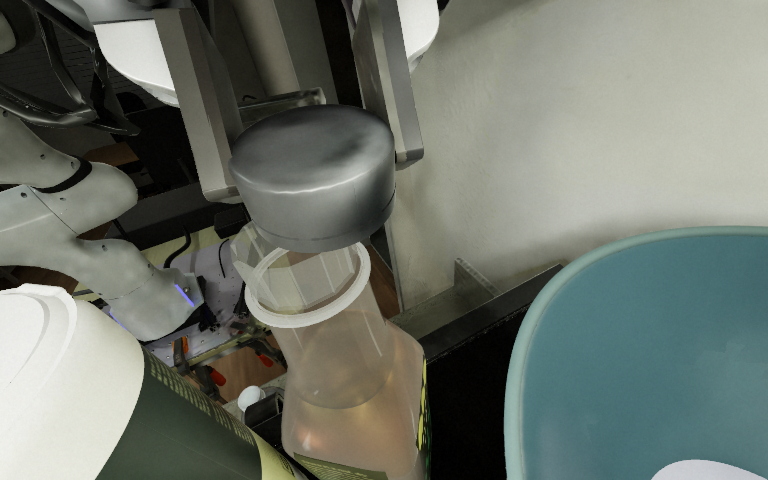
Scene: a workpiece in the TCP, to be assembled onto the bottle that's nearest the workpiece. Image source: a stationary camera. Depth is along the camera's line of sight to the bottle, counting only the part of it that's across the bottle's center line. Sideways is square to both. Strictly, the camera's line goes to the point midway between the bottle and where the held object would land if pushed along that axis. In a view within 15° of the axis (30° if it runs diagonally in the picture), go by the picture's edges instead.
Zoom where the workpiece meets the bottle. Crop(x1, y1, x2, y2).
crop(70, 20, 450, 400)
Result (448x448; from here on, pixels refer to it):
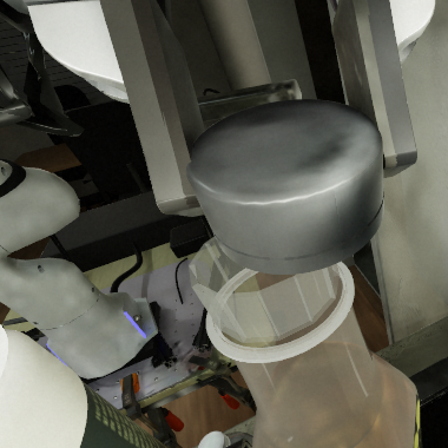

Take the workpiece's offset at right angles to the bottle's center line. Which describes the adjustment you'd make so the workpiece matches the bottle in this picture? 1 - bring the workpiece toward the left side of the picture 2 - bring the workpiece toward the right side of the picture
1

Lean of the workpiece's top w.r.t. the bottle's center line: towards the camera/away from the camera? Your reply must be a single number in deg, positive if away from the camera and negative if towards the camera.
-11

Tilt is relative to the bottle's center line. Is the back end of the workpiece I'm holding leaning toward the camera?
Yes.

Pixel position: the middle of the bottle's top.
(259, 248)

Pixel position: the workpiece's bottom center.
(302, 212)

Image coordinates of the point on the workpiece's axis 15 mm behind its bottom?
(289, 153)

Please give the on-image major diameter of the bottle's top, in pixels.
146 px

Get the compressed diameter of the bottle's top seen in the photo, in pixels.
75 px

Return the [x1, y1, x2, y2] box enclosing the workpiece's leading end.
[215, 166, 383, 275]

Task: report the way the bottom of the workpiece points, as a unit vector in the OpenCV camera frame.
[0.01, 0.67, 0.74]

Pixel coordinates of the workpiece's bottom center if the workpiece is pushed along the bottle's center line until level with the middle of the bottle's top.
(308, 232)

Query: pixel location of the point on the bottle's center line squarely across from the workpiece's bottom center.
(250, 227)

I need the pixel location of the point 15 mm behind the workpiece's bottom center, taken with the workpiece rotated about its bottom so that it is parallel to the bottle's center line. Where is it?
(282, 148)
